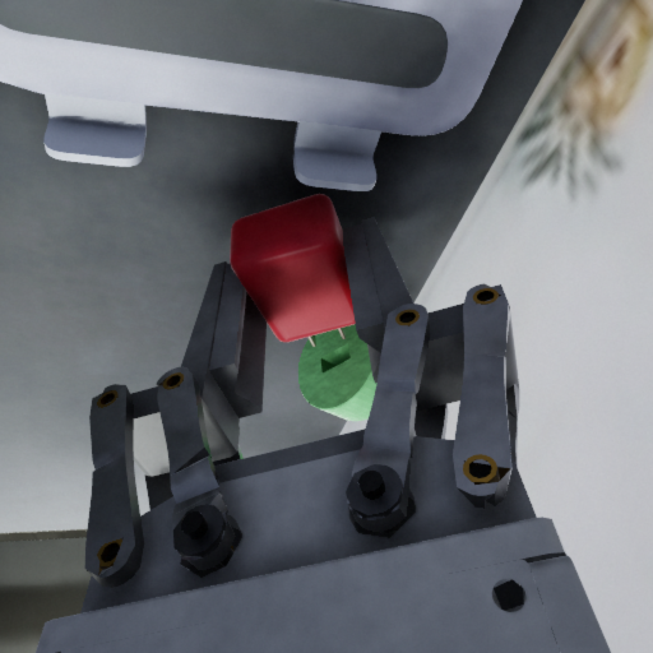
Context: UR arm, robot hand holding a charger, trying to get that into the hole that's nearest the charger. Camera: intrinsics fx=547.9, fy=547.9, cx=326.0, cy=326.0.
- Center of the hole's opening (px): (335, 358)
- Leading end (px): (329, 337)
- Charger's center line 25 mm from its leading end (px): (309, 300)
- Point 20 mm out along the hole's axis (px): (302, 341)
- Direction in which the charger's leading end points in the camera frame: [0.29, 0.57, 0.77]
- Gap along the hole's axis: 11 mm
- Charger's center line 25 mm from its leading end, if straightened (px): (285, 314)
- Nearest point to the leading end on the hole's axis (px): (317, 349)
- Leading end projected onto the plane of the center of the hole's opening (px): (346, 346)
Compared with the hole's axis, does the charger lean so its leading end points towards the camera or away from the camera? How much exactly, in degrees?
15° away
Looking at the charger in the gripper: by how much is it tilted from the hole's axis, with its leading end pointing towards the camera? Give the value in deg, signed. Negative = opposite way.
-15
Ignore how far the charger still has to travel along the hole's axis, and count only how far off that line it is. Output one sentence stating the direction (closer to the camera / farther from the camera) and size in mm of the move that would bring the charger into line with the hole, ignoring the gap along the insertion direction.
Move it 3 mm farther from the camera.
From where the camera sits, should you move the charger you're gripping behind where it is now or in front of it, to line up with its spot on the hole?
Behind
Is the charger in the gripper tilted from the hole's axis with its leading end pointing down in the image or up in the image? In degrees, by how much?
21° down
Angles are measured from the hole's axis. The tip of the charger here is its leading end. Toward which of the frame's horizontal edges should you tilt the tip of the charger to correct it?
Toward the top edge
